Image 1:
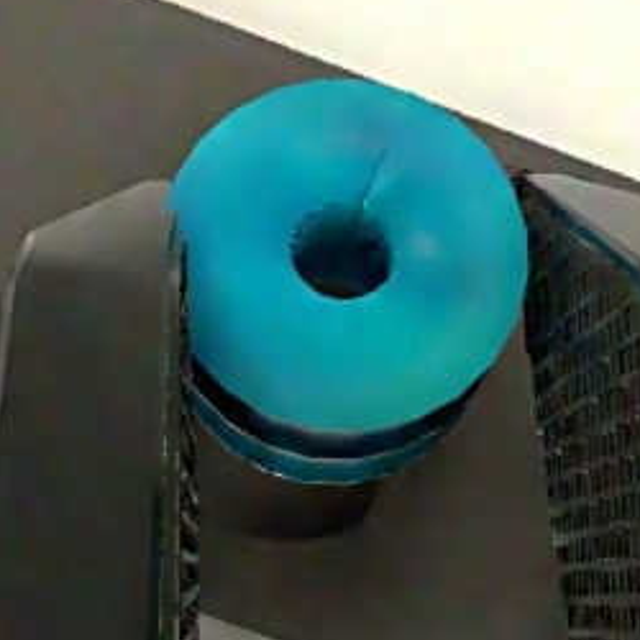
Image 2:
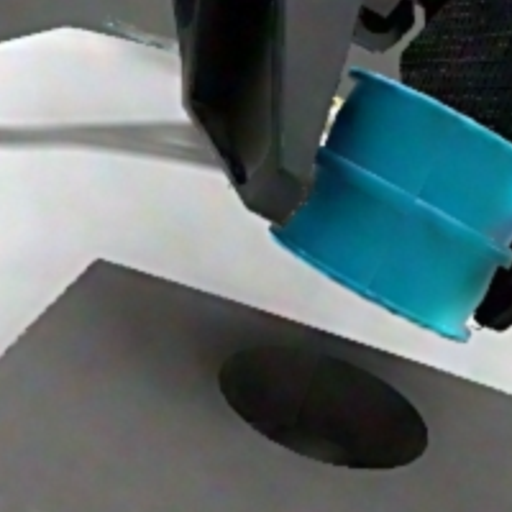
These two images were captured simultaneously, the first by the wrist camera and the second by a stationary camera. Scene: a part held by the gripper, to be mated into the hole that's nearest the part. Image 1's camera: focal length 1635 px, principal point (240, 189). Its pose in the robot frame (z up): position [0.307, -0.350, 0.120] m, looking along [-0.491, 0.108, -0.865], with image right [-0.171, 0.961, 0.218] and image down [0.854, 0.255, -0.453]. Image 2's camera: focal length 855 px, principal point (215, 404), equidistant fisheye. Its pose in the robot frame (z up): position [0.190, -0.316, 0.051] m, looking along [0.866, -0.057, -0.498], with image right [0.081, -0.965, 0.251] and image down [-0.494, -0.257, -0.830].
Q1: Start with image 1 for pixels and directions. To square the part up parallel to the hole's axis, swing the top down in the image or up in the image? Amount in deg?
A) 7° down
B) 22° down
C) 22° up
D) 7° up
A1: D
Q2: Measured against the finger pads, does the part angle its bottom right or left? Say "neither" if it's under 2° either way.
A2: neither
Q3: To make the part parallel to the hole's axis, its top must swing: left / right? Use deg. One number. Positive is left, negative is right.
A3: -12
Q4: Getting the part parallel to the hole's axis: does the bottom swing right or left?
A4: Left
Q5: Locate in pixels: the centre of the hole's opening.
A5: (280, 394)
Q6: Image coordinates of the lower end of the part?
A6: (327, 326)
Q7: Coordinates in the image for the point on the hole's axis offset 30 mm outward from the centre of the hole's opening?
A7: (409, 209)
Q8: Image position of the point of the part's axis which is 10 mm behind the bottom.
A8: (336, 281)
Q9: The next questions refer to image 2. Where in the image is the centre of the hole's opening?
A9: (325, 402)
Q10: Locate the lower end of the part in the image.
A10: (368, 283)
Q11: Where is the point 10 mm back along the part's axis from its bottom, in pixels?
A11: (421, 185)
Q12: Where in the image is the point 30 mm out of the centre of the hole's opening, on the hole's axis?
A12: (432, 102)
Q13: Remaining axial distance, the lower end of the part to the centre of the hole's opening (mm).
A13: 12.8 mm
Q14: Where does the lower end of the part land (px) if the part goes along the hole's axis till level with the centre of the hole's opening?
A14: (325, 402)
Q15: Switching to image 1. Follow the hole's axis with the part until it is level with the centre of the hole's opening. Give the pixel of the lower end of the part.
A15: (280, 394)
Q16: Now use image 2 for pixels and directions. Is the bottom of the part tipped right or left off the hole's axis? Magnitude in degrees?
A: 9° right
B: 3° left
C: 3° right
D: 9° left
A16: D
